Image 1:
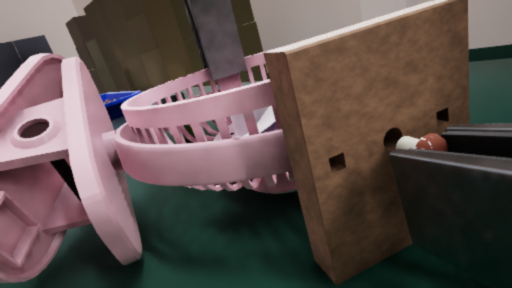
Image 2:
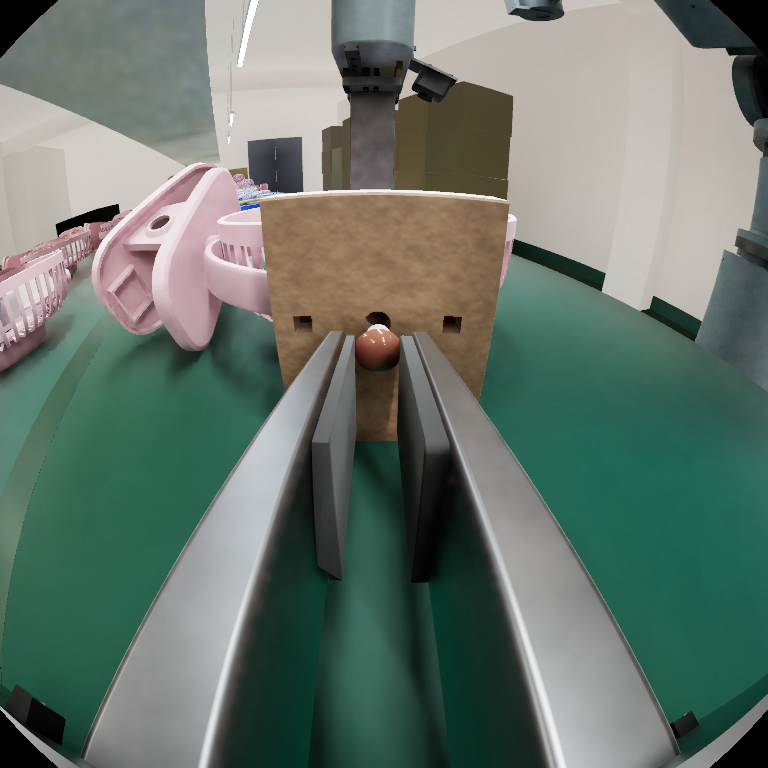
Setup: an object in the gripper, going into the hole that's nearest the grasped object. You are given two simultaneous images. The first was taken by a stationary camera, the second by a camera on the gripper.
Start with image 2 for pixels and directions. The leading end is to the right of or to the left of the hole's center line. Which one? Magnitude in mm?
0.3 mm right
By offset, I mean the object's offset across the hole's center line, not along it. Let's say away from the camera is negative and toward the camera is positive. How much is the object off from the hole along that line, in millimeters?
-1.5 mm
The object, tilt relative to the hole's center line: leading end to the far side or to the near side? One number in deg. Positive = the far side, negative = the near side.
0
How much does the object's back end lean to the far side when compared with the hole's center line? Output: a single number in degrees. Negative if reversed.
0
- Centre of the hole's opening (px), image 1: (392, 138)
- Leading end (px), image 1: (404, 146)
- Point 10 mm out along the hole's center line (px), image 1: (417, 146)
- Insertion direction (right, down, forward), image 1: [-0.34, -0.25, 0.91]
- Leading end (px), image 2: (378, 335)
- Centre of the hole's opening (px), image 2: (377, 323)
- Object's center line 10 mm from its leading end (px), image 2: (378, 352)
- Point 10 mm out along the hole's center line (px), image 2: (377, 339)
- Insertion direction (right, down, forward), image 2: [-0.01, -0.57, 0.82]
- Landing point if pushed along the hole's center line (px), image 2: (378, 328)
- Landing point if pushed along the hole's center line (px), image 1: (394, 142)
